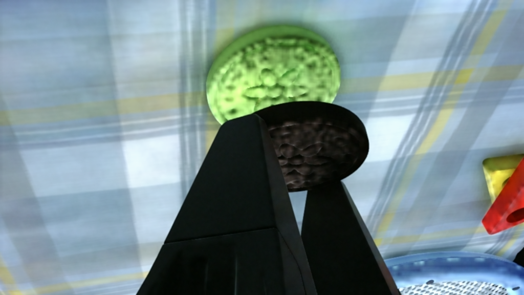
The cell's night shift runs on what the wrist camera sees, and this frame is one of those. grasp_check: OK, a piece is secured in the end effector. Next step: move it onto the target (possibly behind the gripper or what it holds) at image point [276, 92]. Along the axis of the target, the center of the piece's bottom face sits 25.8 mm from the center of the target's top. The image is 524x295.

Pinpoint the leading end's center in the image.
(294, 142)
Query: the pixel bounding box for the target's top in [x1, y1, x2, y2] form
[208, 35, 341, 138]
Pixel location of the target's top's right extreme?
(341, 70)
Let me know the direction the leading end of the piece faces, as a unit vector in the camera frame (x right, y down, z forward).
[-0.12, -0.86, 0.49]
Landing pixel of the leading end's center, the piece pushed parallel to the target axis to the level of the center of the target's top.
(275, 83)
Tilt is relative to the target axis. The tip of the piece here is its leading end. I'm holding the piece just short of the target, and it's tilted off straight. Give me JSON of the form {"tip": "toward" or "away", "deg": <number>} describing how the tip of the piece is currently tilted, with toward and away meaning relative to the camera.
{"tip": "toward", "deg": 11}
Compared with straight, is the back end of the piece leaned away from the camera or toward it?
Away from the camera
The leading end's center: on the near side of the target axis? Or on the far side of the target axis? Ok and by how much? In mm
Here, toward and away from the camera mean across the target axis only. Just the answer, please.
3.7 mm to the near side
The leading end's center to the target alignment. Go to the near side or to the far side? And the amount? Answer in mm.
3.7 mm to the far side
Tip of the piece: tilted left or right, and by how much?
Right by 7°
